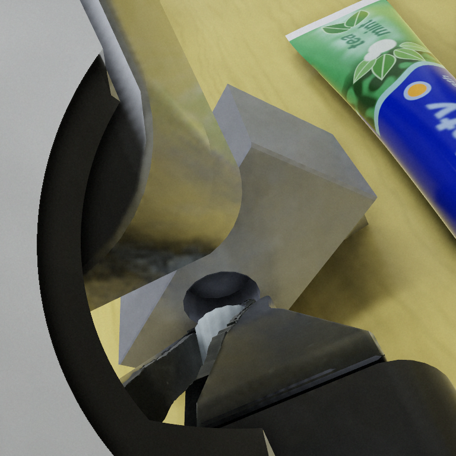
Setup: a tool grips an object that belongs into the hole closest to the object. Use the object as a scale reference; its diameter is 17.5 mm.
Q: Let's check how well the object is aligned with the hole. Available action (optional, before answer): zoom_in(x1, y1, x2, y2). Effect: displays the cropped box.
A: zoom_in(150, 220, 290, 360)
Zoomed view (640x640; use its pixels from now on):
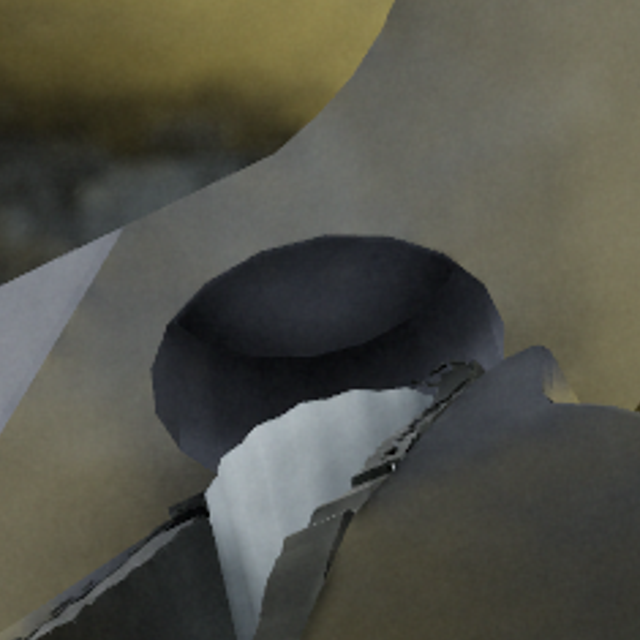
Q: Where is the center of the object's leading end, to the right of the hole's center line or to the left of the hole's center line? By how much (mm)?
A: 0.1 mm right
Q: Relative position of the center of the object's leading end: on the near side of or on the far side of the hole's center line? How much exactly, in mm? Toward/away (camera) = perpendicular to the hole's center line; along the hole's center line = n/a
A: 4.6 mm to the far side
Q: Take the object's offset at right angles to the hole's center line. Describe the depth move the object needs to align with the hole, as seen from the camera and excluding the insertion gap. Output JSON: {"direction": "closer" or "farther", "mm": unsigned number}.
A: {"direction": "closer", "mm": 4.6}
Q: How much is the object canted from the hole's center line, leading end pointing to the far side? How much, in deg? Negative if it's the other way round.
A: -5
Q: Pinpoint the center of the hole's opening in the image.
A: (330, 369)
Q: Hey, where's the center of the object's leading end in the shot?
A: (354, 480)
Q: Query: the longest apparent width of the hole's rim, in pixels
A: 355
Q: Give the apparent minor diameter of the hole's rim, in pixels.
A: 252
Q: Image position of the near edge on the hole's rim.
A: (304, 238)
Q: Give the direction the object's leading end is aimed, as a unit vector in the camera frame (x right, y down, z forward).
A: [-0.17, -0.66, 0.73]
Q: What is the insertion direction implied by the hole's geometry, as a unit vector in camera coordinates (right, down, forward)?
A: [-0.15, -0.59, 0.79]
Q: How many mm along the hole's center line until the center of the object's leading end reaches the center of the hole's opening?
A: 4.5 mm
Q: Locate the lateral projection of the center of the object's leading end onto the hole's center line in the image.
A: (341, 426)
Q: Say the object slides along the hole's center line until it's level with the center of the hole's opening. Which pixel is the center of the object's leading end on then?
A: (343, 423)
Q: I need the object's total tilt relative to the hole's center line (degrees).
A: 6
